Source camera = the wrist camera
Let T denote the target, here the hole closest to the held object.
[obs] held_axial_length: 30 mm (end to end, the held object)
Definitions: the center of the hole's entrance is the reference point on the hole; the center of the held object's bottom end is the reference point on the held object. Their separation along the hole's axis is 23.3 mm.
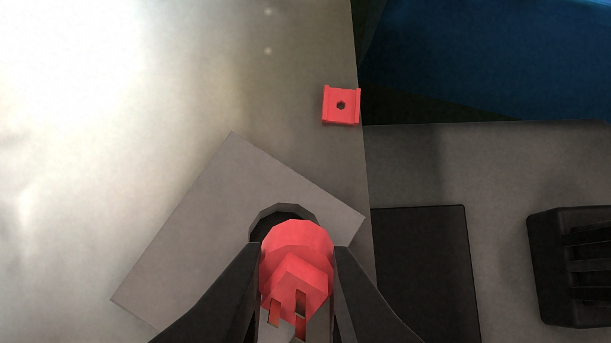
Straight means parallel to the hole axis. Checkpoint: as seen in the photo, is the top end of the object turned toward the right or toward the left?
left

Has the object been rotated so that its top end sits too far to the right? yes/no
no

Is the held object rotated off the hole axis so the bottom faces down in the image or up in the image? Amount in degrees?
up, 32°

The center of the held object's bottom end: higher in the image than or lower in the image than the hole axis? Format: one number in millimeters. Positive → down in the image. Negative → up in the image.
+4.5

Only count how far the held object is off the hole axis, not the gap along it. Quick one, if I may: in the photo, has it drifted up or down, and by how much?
Down, 4.5 mm

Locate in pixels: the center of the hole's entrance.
(285,240)

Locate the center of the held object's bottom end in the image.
(298,250)

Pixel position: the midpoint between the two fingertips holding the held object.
(296,265)

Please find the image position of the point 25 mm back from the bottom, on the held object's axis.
(293,311)

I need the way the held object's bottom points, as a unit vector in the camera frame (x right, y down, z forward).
[0.02, -0.33, 0.95]

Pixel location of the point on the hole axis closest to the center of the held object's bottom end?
(290,231)

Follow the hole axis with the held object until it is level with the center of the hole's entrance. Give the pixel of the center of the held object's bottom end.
(292,256)

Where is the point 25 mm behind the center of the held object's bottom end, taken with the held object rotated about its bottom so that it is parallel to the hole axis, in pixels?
(307,241)
